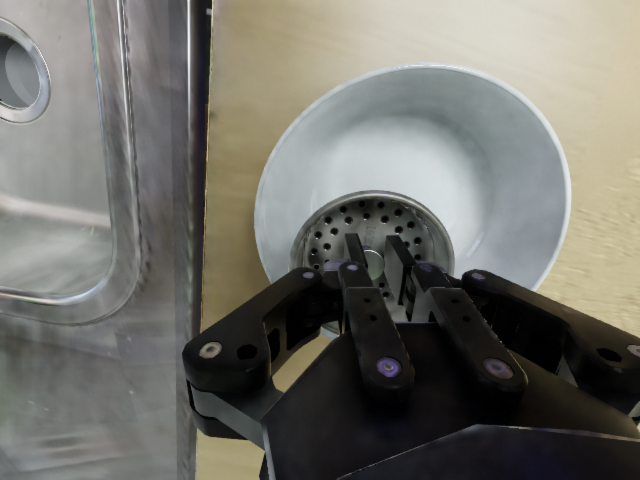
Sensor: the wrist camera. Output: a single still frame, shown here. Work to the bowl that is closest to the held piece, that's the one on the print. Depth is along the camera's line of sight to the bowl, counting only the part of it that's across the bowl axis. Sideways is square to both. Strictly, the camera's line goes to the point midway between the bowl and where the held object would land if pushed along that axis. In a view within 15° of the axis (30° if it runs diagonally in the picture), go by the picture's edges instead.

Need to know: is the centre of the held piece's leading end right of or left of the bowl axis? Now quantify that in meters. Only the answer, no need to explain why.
0.0242 m left

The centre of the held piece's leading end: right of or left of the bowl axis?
Left
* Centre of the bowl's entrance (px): (405,234)
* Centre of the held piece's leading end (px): (365,253)
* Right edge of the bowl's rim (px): (566,183)
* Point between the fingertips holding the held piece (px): (370,251)
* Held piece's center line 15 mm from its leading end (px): (368,265)
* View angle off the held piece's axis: 24.9 degrees
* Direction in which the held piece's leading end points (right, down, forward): [0.04, -0.37, 0.93]
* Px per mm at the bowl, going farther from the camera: 1.6
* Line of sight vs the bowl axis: 23.1 degrees
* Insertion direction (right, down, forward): [0.07, -0.37, 0.93]
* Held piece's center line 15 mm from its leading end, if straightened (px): (367,265)
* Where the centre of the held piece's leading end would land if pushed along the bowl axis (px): (364,244)
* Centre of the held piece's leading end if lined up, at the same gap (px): (409,242)
